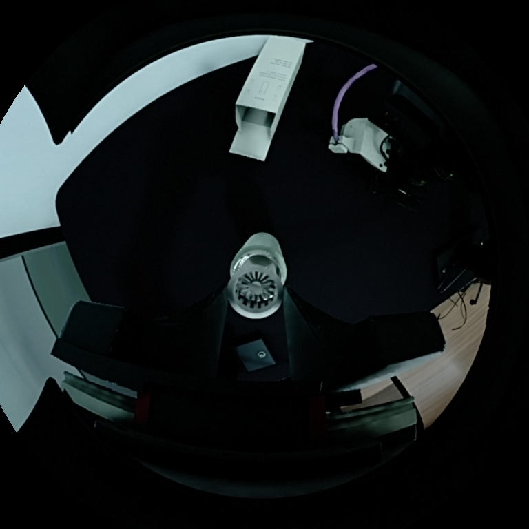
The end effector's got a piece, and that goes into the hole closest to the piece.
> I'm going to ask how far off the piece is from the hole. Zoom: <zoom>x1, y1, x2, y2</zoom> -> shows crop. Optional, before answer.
<zoom>230, 230, 330, 330</zoom>
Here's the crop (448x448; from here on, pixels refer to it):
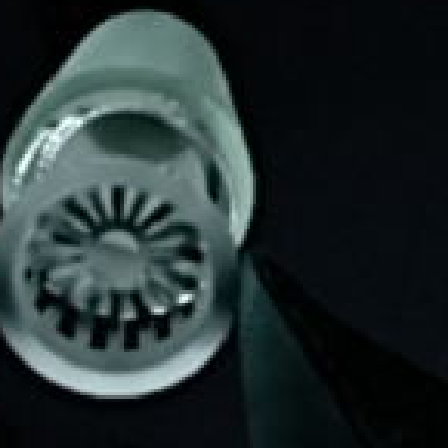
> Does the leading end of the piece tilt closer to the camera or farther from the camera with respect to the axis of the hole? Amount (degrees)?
farther, 1°
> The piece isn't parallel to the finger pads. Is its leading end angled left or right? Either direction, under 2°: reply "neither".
neither
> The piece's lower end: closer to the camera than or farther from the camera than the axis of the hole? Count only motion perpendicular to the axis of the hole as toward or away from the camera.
closer
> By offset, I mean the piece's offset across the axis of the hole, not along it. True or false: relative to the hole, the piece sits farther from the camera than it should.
False
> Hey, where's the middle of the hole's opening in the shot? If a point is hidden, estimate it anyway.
(121, 213)
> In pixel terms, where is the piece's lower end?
(117, 249)
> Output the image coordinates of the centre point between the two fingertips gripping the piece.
(112, 238)
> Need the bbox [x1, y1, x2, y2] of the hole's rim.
[15, 108, 229, 312]
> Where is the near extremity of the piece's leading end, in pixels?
(132, 168)
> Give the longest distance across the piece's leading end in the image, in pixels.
168 px
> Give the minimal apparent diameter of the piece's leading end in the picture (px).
157 px
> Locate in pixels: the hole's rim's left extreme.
(15, 193)
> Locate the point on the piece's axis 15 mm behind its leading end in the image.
(113, 278)
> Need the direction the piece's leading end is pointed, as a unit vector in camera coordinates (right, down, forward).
[0.00, -0.23, 0.97]
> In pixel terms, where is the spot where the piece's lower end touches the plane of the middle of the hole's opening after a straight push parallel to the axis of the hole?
(127, 193)
